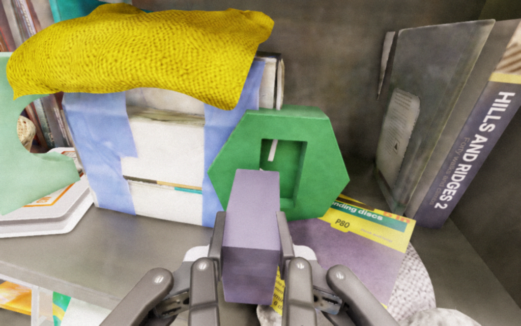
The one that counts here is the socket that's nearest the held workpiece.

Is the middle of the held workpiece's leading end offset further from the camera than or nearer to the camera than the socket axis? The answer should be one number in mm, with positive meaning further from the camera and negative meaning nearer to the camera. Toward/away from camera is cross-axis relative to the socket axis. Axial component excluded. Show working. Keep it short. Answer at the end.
Leading end at (256, 200), socket at (279, 176)
Gap along the axis ≈ 18.0 mm
Pushed straight in, it lands at (256, 189)
Its miss has a component of 11.0 px further from the camera
Scale that way ≈ 0.82 px/mm
Offset = 11.0 / 0.82 = 13.4 mm
Answer: +13.4
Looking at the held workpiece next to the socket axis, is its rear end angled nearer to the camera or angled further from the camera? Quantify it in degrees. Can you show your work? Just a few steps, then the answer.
If it were straight, the held workpiece would be seen about 39° from end-on
It's seen about 46° from end-on
Its rear end leans 46 - 39 = 7° further from the camera, so its leading end points nearer to the camera
Answer: further, 7°
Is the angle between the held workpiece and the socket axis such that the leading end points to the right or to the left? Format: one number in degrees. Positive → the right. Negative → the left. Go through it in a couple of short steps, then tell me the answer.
Leading end at (256, 200)
50 mm back along its center line: (251, 248)
If it were straight, that would be at (256, 243)
The difference has a component of 5.4 px to the left
At about 1.31 px/mm, that's 5.4 / 1.31 = 4.1 mm
Its rear end leans asin(4.1 / 50) = 5° that way, so its leading end points to the right
Answer: +5
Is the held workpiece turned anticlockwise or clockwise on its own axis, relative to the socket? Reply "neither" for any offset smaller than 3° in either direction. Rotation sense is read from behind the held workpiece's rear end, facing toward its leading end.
neither
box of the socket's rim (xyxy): [255, 138, 307, 208]
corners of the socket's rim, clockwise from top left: (261, 138), (307, 141), (294, 208), (255, 206)
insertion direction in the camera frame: [-0.01, -0.49, 0.87]
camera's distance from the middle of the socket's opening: 21.7 cm
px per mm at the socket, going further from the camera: 0.8
